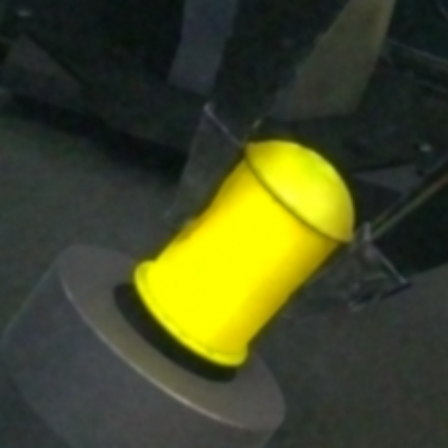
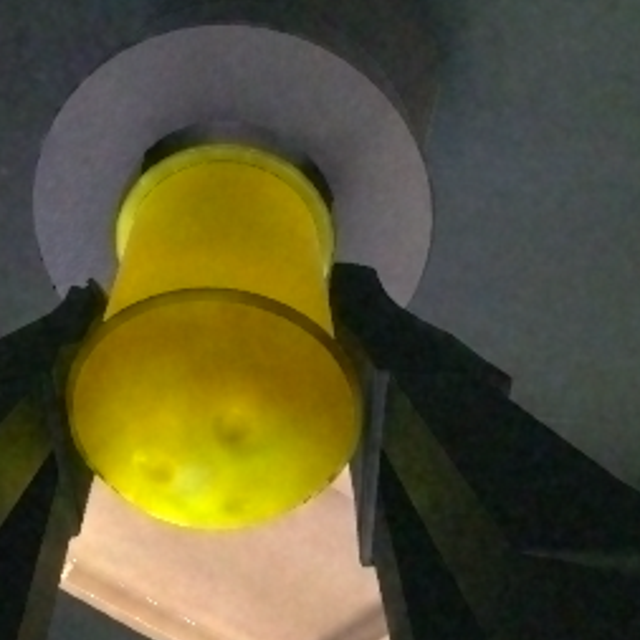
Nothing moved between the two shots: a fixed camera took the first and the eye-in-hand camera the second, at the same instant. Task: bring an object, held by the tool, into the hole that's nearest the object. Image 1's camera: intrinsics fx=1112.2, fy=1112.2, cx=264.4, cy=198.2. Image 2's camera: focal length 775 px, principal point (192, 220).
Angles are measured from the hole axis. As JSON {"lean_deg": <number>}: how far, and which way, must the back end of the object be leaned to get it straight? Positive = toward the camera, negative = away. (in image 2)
{"lean_deg": 3}
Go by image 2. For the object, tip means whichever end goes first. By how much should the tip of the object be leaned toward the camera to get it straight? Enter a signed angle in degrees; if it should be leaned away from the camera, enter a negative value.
-3°
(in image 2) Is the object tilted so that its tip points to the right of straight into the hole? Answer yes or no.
no
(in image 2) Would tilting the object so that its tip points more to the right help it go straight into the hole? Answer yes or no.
yes
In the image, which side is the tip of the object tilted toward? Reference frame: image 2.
Left
